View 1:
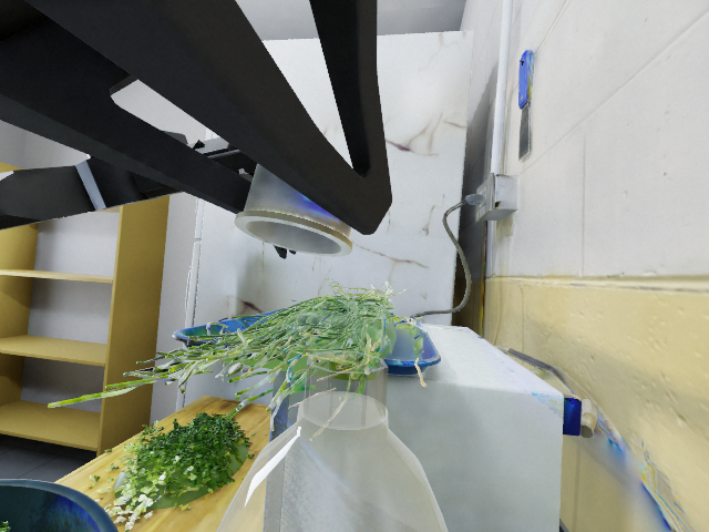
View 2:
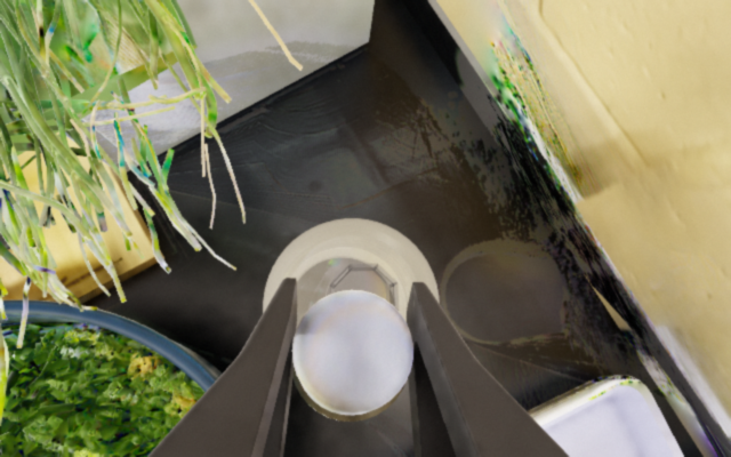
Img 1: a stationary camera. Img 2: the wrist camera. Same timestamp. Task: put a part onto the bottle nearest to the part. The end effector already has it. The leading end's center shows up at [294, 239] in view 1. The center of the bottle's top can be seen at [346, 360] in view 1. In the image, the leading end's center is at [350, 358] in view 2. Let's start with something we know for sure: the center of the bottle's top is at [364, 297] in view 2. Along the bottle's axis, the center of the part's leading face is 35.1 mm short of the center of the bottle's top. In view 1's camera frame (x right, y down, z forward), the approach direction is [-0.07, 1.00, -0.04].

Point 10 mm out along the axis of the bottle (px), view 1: [348, 328]
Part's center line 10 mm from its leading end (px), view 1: [302, 206]
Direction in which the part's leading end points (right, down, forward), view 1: [-0.20, 0.96, -0.19]
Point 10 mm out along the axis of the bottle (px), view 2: [366, 296]
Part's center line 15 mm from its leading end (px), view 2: [353, 349]
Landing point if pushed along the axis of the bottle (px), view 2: [345, 350]
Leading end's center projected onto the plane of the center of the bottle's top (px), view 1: [285, 366]
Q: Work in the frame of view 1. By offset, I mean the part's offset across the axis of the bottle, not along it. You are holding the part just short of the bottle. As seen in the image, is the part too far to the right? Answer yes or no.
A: No
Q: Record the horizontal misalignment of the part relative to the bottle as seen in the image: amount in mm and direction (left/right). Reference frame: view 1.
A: 17.6 mm left
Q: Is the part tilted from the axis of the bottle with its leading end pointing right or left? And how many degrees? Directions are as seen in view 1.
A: Left, 9 degrees
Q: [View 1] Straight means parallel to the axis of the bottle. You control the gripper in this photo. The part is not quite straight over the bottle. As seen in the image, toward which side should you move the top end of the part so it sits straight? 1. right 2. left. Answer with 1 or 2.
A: 2
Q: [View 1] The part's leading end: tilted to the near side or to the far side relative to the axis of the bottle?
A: Near side
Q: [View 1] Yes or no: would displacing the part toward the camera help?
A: No
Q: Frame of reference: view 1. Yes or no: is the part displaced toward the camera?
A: Yes
